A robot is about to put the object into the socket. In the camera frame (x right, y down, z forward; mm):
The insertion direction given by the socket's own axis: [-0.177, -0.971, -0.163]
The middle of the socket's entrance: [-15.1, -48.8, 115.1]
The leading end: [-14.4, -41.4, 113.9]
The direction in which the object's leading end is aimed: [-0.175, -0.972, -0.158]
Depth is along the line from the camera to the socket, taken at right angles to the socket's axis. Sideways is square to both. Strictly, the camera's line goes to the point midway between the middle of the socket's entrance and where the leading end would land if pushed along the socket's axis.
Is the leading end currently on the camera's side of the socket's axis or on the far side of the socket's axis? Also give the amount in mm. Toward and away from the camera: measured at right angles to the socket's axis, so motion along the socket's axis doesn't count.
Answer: 2.4 mm to the camera's side

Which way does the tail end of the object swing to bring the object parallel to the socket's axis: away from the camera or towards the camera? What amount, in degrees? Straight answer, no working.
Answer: 0 degrees

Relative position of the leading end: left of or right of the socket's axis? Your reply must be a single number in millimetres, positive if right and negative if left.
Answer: -0.7
